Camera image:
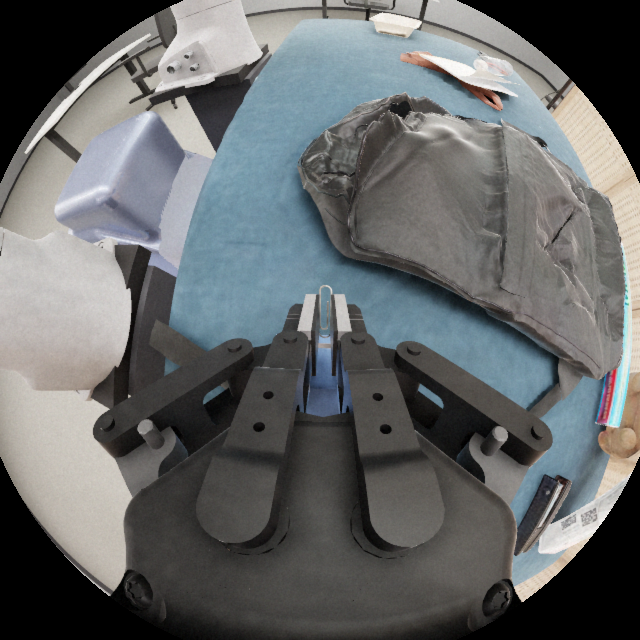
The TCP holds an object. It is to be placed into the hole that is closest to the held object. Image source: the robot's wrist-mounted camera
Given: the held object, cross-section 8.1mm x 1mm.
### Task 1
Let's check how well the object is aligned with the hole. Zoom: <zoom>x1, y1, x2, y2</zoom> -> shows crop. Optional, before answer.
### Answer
<zoom>260, 280, 370, 390</zoom>
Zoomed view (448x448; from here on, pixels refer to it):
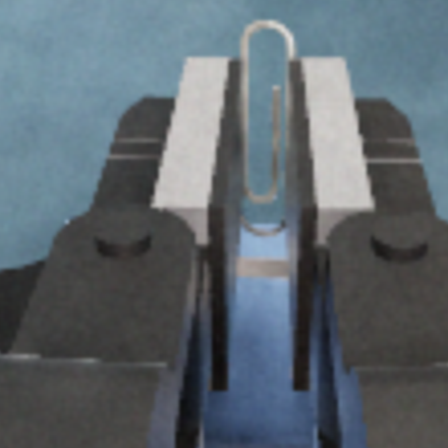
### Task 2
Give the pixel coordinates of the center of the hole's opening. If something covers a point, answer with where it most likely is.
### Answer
(255, 267)
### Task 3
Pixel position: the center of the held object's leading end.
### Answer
(261, 236)
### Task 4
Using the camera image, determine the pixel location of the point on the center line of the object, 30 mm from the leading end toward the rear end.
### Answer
(265, 20)
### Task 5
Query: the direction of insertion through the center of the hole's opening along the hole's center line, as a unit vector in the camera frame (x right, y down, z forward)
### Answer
[-0.01, 0.90, 0.44]
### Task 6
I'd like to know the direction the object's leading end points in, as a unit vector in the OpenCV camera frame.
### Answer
[-0.01, 0.90, 0.43]
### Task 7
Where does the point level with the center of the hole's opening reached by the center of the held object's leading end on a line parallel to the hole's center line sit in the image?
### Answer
(259, 298)
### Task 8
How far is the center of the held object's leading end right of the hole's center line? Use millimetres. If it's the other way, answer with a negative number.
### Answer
0.7
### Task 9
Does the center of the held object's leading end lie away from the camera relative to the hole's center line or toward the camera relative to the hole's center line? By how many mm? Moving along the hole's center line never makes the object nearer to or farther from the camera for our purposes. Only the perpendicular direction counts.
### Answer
Toward, 7.9 mm
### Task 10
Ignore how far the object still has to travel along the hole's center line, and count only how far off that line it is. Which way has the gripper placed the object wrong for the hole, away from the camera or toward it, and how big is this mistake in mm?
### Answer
Toward the camera, 7.9 mm.
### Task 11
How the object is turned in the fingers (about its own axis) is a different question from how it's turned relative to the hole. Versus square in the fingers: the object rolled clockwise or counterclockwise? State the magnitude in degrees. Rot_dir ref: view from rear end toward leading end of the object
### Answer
Can't tell exactly from this view: probably between 39° clockwise and 7° clockwise. I'd look again from closer, or from another side.
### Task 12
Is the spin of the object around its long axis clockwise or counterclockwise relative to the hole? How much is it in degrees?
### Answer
Can't tell exactly from this view: somewhere between 35° clockwise and 3° clockwise. I'd look again from closer, or from another side.
